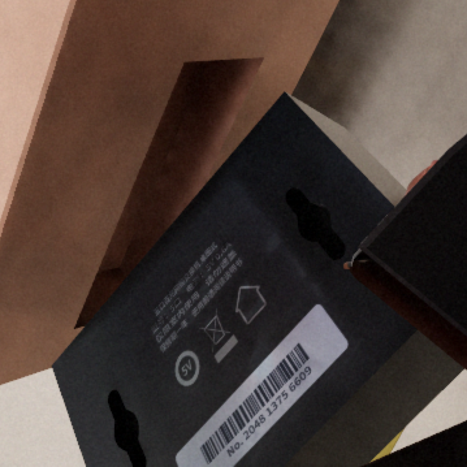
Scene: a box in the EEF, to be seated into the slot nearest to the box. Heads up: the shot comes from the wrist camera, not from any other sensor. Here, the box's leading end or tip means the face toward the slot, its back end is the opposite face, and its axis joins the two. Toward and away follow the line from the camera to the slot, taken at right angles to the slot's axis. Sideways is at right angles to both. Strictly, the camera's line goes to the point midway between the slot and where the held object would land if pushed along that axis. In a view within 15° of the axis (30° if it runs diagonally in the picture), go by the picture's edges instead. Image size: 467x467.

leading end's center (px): [196, 247]
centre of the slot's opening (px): [162, 202]
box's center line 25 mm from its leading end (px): [251, 337]
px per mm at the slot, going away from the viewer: 2.2
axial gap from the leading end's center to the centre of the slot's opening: 15.9 mm
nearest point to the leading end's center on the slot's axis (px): [200, 250]
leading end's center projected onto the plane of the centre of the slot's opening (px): [158, 199]
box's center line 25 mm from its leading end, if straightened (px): [266, 337]

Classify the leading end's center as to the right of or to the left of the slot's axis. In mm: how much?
0.4 mm left

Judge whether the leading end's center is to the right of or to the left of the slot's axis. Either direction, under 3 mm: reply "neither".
neither

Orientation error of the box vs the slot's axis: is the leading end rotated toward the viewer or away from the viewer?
away

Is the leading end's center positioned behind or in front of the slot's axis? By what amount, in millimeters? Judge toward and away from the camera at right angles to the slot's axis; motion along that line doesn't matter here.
2.1 mm in front

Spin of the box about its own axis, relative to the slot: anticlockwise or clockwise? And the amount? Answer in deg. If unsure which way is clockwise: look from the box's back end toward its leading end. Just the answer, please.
22° clockwise

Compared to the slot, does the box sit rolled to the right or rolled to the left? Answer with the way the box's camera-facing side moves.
right

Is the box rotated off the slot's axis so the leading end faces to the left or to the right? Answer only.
right

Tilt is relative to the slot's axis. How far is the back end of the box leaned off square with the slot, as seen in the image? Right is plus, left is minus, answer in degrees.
-6°
